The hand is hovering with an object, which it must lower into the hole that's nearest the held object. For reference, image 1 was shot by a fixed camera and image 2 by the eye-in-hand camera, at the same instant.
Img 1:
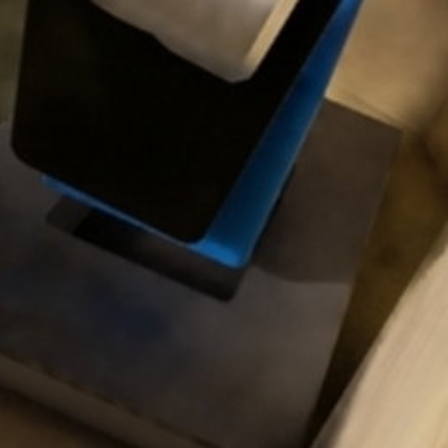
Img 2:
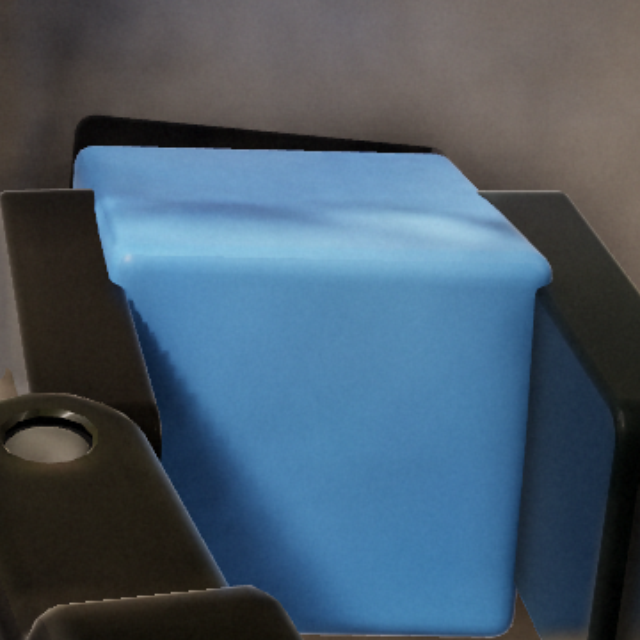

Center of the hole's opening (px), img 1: (183,189)
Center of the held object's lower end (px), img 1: (185,163)
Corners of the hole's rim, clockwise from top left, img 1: (148,99), (299,164), (229,305), (40,221)
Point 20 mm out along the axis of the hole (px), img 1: (195,87)
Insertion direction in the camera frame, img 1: [-0.22, 0.60, 0.77]
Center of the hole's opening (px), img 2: (244,303)
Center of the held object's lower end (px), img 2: (250,315)
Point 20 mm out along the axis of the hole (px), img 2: (262,366)
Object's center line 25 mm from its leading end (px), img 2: (309,430)
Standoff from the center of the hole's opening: 5.6 mm
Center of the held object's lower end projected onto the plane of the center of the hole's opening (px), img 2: (245,299)
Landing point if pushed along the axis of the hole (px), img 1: (182,188)
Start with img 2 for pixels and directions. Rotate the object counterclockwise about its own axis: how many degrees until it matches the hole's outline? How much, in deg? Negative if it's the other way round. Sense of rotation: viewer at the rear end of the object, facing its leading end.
-3
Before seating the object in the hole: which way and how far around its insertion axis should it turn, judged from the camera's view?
clockwise 3°
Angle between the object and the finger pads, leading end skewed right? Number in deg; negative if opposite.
0
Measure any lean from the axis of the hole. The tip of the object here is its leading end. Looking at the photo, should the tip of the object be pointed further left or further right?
It should be pointed further right.
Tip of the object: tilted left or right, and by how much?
Left by 5°
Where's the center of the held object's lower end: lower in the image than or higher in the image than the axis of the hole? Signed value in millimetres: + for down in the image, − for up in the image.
-0.3
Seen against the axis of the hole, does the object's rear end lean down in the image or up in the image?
Down
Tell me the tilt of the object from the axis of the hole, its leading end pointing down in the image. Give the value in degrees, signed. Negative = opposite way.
-5
